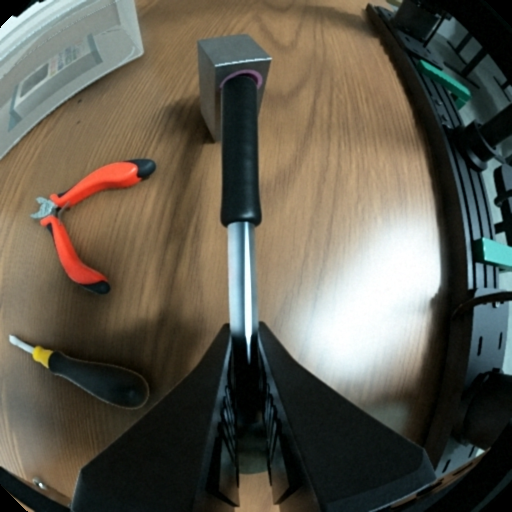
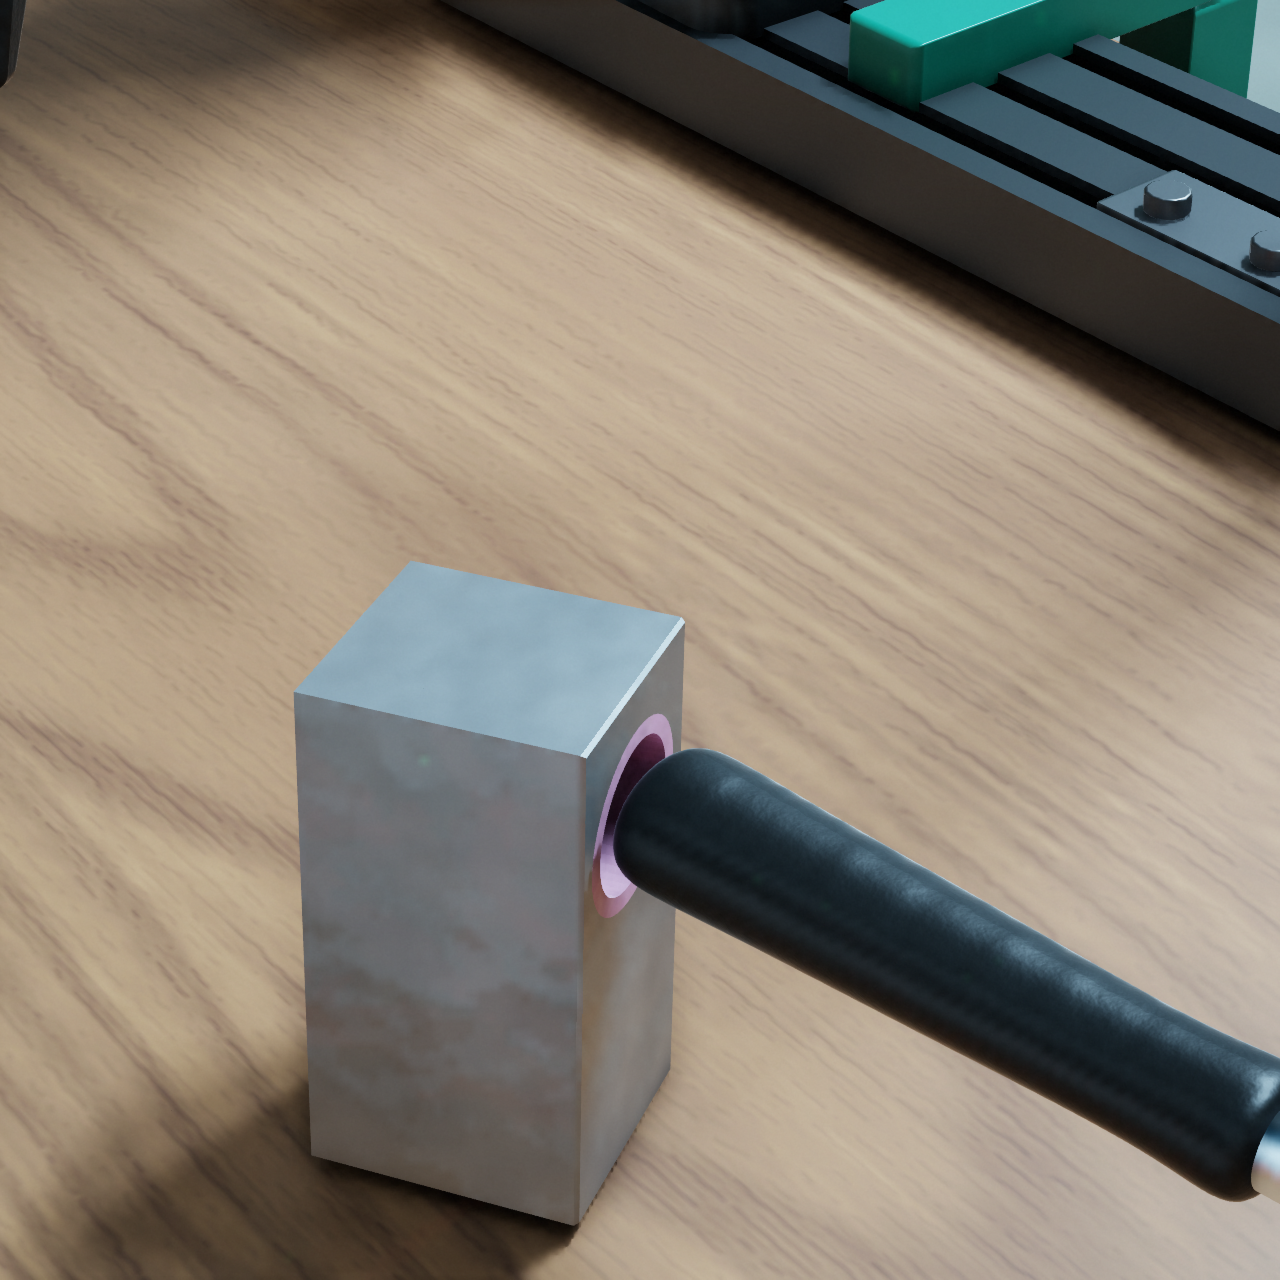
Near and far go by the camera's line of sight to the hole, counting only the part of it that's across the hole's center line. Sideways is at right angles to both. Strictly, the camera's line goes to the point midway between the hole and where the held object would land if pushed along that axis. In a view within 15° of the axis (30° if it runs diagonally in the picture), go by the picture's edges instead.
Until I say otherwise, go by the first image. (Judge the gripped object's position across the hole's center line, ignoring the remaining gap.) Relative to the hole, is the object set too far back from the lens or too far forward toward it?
Too far forward toward the lens, 4.7 mm.
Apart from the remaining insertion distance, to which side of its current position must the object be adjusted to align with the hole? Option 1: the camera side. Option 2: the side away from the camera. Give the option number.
2
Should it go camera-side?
No.
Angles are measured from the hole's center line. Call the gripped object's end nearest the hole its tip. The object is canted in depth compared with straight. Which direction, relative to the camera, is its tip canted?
Away from the camera
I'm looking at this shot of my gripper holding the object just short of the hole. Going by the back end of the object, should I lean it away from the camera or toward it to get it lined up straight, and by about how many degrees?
Away from the camera, 10.4°
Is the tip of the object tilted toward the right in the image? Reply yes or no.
yes
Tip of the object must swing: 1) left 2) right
1
